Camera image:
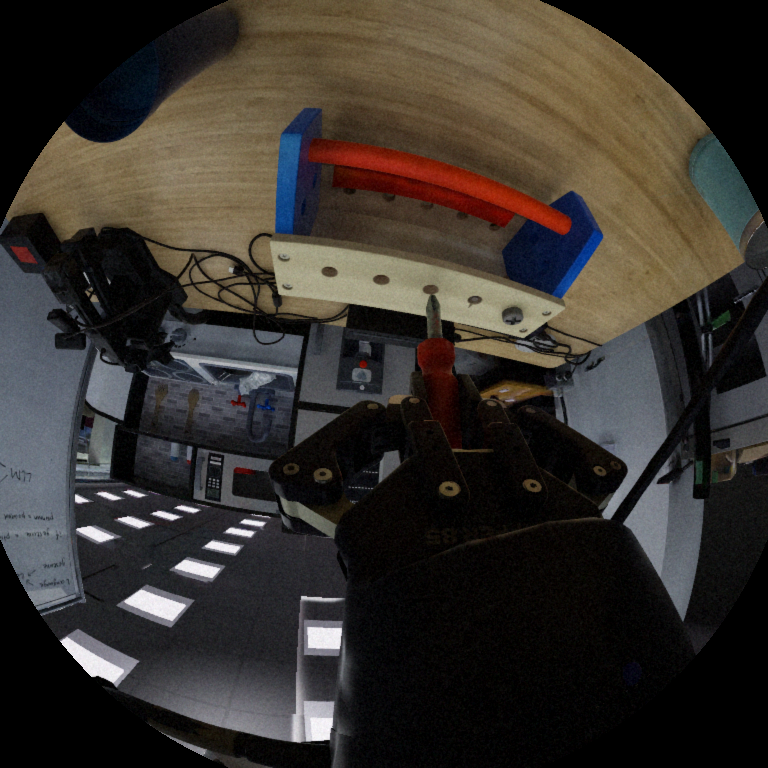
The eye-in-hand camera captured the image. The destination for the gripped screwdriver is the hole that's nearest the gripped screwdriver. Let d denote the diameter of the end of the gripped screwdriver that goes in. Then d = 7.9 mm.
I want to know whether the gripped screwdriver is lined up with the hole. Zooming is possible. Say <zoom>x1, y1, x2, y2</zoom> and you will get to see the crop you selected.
<zoom>390, 250, 490, 350</zoom>
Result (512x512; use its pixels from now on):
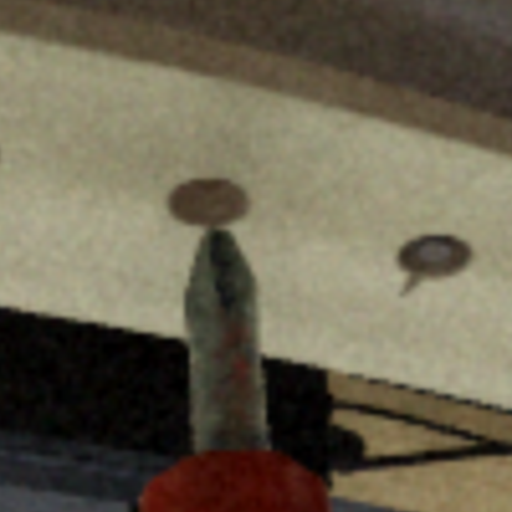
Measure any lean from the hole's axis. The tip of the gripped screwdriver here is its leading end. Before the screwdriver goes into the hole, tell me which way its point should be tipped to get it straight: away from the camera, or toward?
Toward
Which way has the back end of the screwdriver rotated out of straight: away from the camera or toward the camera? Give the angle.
Toward the camera, 13°
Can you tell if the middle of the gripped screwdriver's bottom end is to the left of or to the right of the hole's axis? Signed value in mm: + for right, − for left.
1.1
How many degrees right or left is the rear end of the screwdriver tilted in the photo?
2° right.
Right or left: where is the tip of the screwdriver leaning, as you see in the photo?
left
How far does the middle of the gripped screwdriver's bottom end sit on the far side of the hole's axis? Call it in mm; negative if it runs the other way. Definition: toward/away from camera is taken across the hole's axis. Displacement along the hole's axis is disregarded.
-3.8
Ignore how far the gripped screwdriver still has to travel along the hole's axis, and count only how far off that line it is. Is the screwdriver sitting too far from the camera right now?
No
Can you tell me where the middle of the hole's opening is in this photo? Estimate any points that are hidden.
(208, 204)
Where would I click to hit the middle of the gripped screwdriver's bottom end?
(216, 236)
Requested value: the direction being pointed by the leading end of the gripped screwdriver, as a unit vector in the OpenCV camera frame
[0.06, -0.86, 0.50]
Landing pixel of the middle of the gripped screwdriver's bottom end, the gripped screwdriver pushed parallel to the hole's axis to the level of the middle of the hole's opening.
(214, 189)
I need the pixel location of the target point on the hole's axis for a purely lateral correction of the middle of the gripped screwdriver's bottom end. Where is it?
(209, 250)
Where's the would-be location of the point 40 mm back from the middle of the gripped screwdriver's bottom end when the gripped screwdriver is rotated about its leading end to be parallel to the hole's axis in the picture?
(220, 472)
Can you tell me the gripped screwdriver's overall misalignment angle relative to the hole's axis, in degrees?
13°
